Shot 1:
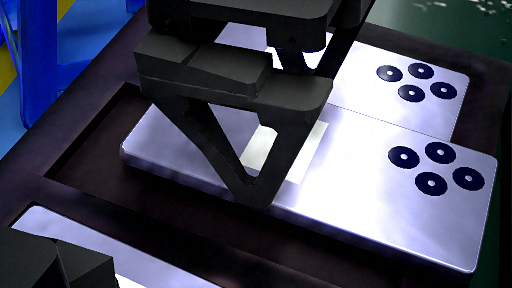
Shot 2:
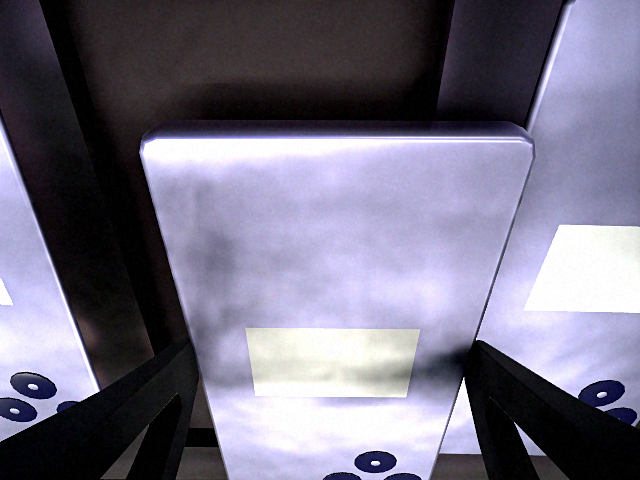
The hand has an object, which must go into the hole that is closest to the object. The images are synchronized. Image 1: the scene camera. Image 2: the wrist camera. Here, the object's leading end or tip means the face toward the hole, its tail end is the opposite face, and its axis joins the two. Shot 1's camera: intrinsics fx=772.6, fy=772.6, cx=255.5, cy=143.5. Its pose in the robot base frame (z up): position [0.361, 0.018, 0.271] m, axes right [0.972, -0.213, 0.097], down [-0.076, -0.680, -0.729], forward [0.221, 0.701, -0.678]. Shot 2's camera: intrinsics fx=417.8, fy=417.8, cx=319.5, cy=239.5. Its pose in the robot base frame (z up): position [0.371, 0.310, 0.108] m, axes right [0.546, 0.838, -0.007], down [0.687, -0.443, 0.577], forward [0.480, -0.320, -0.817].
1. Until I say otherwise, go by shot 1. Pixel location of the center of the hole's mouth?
(243, 180)
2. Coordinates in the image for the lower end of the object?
(311, 166)
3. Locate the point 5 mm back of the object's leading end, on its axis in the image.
(313, 158)
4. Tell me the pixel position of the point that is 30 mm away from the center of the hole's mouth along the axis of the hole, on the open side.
(249, 131)
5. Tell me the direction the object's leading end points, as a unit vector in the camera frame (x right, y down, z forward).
[-0.11, 0.72, 0.68]
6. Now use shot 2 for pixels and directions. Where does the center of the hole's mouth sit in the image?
(269, 297)
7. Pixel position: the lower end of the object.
(330, 371)
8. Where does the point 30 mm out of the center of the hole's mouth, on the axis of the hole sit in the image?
(255, 389)
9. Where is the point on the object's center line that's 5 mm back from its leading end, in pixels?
(330, 385)
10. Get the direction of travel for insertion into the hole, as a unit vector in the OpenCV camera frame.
[0.01, -0.58, 0.82]
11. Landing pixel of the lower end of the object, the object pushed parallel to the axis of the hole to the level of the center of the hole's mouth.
(330, 358)
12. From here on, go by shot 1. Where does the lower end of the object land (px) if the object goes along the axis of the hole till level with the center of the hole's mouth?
(309, 174)
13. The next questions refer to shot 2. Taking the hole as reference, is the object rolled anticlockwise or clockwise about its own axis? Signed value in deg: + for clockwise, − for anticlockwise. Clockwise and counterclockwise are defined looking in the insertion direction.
-0.7
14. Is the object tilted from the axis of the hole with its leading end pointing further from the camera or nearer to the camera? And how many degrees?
0.7 degrees nearer
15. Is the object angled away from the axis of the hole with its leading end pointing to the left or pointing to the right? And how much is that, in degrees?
0.2 degrees right
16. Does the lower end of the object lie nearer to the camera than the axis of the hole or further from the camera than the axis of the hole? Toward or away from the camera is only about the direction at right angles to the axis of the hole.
further
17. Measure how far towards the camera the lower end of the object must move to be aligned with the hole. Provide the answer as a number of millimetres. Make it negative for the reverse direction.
25.1
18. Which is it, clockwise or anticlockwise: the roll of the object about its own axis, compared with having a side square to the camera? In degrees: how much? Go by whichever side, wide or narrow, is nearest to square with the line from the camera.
1.2 degrees clockwise
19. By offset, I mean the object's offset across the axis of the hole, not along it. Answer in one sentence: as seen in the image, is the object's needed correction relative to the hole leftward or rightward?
Its needed correction is leftward.
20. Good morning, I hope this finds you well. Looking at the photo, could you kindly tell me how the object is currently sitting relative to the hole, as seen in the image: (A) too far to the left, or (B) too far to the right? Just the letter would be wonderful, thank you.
B
